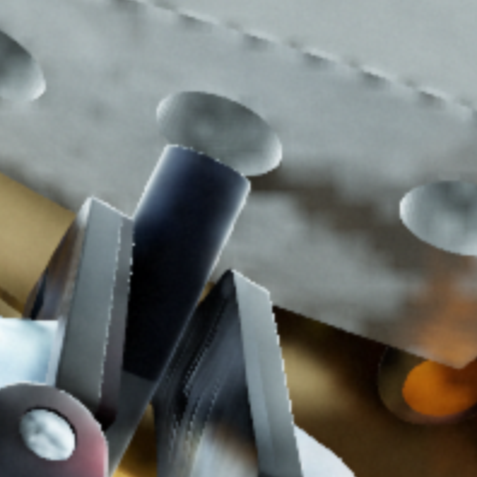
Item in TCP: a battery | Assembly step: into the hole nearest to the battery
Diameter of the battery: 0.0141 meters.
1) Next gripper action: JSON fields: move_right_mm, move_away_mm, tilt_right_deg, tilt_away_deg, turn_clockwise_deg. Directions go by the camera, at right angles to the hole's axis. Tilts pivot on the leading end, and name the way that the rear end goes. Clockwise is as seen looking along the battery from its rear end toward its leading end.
{"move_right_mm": -0.5, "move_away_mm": -2.3, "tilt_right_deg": 2, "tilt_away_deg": -19, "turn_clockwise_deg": 0}
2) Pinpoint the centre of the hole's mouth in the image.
[218, 135]
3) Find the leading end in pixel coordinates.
[209, 164]
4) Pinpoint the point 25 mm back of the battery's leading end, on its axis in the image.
[137, 316]
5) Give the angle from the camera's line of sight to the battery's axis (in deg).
79°
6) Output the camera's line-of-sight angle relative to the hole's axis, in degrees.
58°
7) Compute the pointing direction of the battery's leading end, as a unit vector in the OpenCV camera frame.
[0.43, -0.89, 0.15]
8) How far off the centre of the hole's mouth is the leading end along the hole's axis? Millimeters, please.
3.8 mm
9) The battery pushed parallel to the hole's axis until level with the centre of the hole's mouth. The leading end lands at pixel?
[217, 144]
